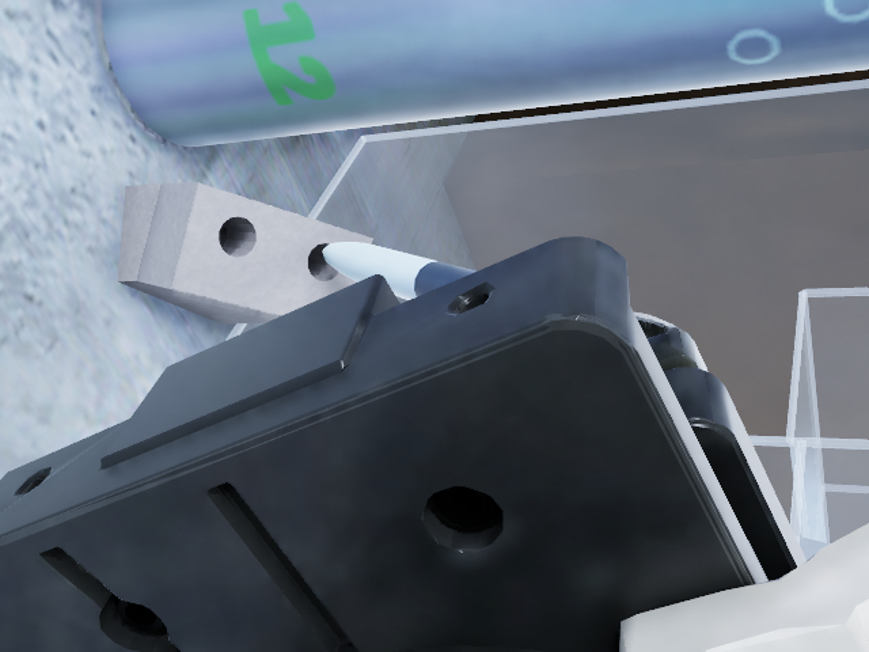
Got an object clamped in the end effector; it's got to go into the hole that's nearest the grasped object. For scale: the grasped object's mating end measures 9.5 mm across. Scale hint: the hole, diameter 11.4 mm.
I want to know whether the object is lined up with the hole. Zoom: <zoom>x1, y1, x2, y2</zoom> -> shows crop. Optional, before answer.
<zoom>270, 180, 410, 320</zoom>
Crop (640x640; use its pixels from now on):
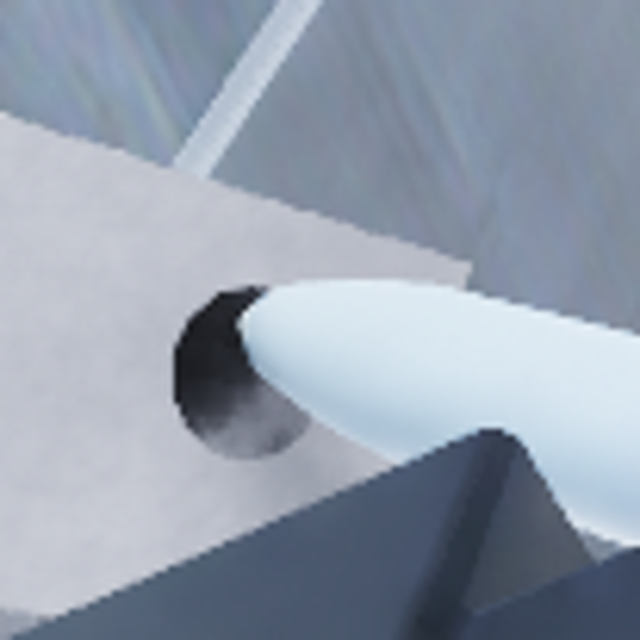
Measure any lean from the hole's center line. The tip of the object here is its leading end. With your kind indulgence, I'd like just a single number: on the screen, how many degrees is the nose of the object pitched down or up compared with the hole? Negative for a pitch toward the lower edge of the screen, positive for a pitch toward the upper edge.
+4°
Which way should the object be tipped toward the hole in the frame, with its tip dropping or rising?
dropping
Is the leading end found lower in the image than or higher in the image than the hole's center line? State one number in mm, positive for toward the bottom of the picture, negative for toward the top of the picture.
-3
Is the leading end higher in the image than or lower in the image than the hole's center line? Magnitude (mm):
Higher, 3 mm
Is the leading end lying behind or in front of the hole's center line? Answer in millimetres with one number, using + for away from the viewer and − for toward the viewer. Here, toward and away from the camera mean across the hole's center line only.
-4
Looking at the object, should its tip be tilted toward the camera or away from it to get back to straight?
toward
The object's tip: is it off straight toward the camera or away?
Away, by 8°.
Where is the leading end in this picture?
[258, 325]
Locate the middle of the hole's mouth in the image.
[249, 373]
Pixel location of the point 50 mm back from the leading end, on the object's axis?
[571, 418]
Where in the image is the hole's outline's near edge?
[170, 364]
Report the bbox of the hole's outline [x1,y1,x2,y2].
[172, 285, 325, 461]
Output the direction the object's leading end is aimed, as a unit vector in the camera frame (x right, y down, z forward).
[-0.43, -0.17, 0.89]
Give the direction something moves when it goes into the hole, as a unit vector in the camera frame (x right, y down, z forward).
[-0.56, -0.11, 0.82]
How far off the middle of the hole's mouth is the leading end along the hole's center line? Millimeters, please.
7 mm
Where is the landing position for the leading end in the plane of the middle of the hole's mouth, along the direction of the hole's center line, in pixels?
[203, 319]
